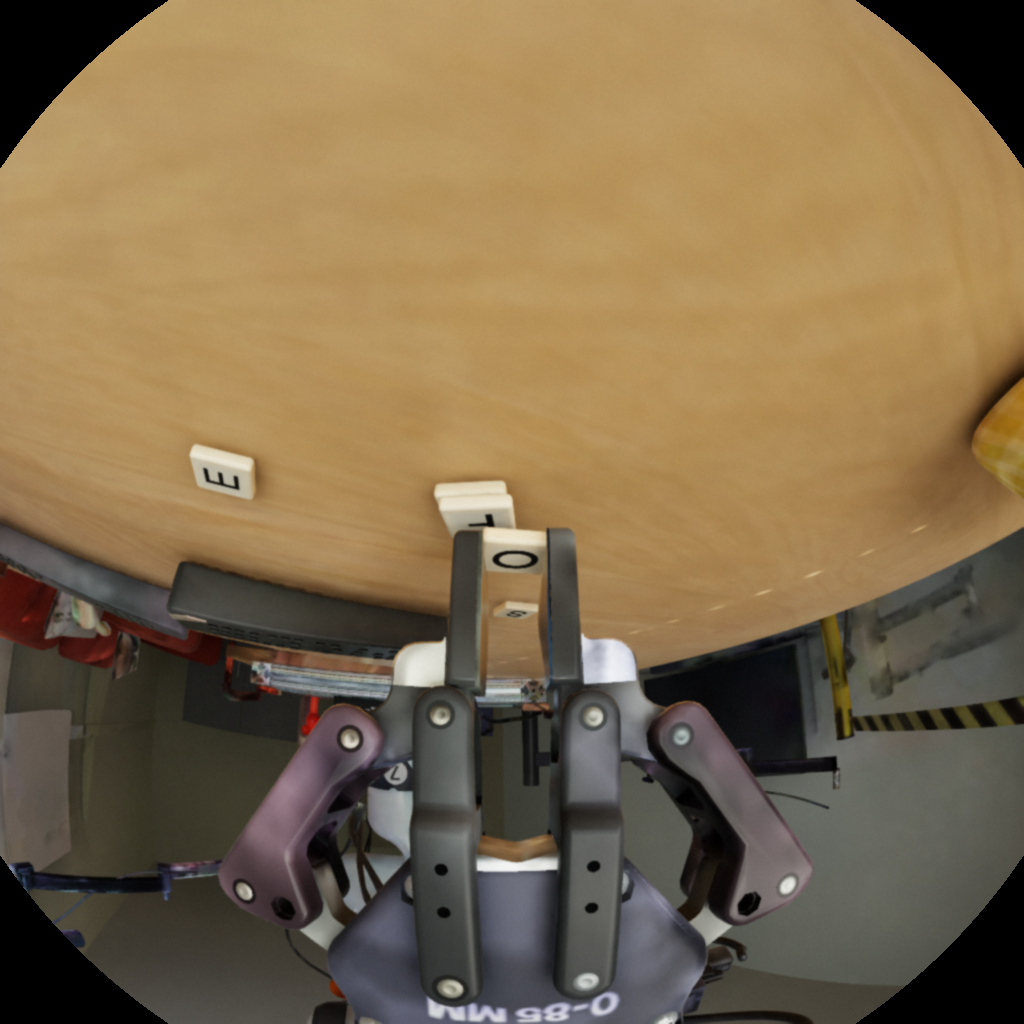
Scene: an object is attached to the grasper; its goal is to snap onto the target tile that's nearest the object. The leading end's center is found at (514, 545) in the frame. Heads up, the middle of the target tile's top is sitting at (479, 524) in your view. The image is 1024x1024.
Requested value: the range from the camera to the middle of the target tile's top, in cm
11.3 cm
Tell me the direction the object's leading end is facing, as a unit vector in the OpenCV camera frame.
[0.00, -0.85, 0.52]
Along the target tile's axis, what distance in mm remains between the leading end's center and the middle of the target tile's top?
6.1 mm
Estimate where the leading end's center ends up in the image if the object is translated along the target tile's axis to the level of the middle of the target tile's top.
(514, 524)
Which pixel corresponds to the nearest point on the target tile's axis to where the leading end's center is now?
(478, 545)
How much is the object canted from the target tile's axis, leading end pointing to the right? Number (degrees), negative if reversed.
1
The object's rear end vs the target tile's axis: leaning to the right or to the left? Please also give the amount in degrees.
Left, 1 deg
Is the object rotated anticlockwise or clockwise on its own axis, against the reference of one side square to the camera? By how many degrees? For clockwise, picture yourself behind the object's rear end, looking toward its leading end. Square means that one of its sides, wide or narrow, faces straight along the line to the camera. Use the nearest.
Clockwise, 10 deg
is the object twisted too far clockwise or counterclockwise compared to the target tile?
clockwise
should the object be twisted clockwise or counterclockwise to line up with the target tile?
counterclockwise
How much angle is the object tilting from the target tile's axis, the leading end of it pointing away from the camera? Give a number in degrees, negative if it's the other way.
4
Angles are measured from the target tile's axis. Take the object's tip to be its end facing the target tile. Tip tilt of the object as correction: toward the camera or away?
As correction, the tip should be tilted 4° toward the camera.
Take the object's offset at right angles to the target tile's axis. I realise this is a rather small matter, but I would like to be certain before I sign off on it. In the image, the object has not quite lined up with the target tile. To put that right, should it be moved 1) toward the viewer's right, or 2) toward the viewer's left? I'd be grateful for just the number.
2
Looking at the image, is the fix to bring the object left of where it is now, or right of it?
The fix is to bring it left.
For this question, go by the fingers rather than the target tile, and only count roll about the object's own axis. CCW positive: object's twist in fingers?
-9°
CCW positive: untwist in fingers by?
+9°
